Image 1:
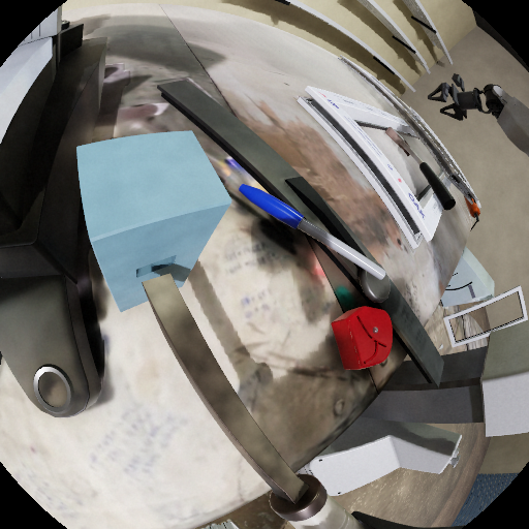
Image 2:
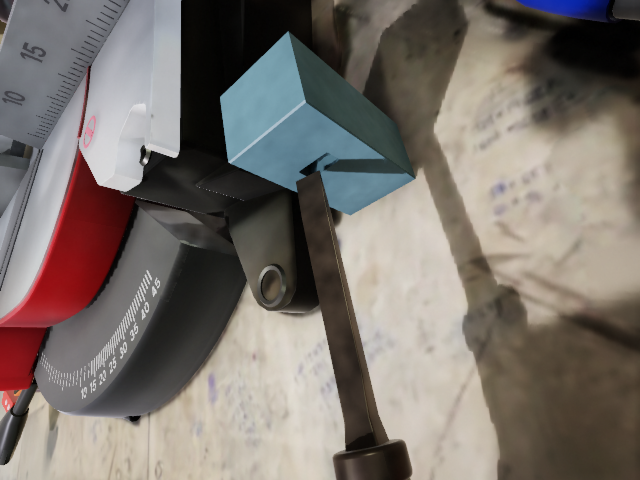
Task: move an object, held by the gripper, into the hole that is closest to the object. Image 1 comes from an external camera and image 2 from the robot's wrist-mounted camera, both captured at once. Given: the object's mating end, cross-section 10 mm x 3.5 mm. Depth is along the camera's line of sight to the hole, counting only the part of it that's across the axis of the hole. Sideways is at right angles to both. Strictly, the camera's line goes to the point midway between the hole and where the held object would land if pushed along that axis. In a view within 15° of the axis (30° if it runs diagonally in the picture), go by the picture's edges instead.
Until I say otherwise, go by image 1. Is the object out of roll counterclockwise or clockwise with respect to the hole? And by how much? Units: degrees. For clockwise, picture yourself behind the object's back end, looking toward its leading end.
12° clockwise
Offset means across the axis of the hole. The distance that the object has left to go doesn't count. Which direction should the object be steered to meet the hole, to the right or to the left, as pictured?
It should be steered to the right.
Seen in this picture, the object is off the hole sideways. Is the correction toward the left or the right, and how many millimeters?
Toward the right, 1 mm
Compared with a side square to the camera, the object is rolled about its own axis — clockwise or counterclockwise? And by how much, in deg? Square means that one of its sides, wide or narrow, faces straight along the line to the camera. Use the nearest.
22° clockwise
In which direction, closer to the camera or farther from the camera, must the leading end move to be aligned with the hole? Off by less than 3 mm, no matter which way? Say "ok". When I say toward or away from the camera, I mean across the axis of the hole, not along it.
Farther
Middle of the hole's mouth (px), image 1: [156, 266]
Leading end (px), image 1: [156, 277]
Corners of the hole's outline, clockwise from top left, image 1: [136, 269], [176, 254], [173, 264], [136, 277]
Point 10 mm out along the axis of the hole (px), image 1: [167, 293]
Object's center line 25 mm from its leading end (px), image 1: [193, 353]
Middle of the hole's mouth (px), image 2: [319, 166]
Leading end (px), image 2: [307, 176]
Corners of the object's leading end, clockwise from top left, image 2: [295, 181], [318, 170], [320, 171], [296, 182]
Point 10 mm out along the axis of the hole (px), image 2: [324, 188]
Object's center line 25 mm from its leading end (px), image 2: [321, 237]
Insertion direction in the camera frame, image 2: [-0.20, -0.89, 0.41]
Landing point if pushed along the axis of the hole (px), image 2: [304, 164]
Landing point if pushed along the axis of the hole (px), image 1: [149, 262]
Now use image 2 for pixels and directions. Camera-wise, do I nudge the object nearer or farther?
farther
